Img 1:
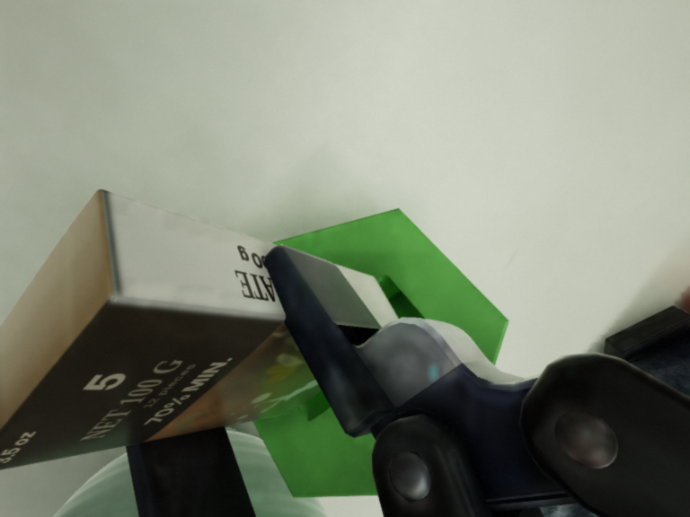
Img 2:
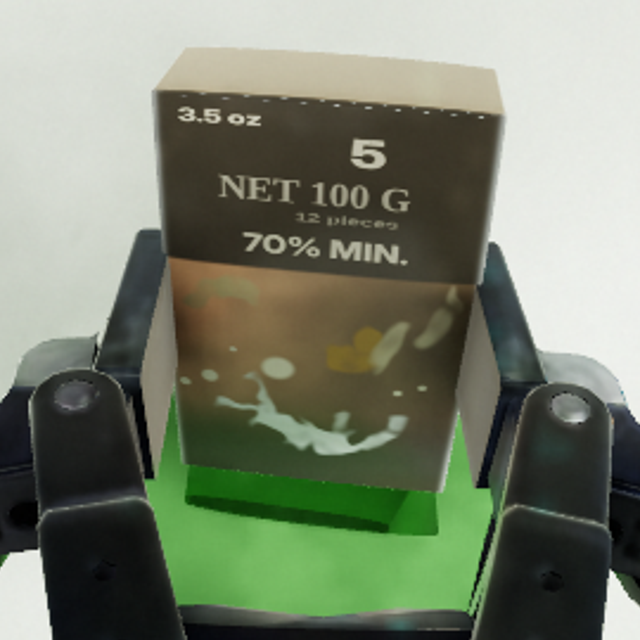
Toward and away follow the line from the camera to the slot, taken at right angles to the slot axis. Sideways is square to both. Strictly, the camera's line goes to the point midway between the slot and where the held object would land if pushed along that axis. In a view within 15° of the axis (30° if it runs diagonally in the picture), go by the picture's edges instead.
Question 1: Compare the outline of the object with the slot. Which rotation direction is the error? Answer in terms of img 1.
Clockwise
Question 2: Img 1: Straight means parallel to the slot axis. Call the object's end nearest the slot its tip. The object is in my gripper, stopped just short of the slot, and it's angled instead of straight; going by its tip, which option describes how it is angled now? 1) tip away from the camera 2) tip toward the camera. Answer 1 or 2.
2
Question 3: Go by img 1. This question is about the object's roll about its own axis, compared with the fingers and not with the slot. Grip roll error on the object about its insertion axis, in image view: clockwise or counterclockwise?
clockwise
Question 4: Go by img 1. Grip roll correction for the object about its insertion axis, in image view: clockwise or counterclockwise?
counterclockwise
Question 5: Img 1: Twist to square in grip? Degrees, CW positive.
-7°
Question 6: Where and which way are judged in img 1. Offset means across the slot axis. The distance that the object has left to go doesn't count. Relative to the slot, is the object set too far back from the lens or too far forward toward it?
Too far back from the lens, 3 mm.
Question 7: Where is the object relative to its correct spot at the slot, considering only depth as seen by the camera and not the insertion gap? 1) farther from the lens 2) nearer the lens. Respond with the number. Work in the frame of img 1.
1
